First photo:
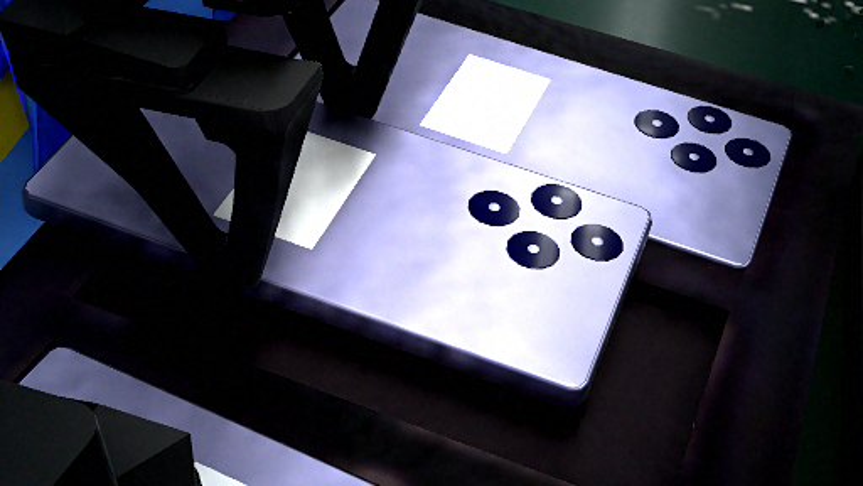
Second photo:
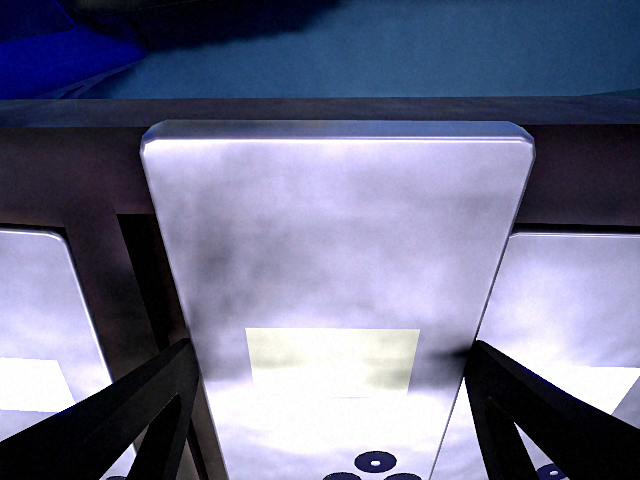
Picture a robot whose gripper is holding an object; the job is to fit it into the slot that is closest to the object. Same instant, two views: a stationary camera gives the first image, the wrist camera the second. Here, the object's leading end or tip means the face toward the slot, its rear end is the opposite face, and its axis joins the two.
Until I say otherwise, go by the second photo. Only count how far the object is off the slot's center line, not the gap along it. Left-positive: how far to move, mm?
15.3 mm

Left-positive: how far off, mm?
-15.3 mm

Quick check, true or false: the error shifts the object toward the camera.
True
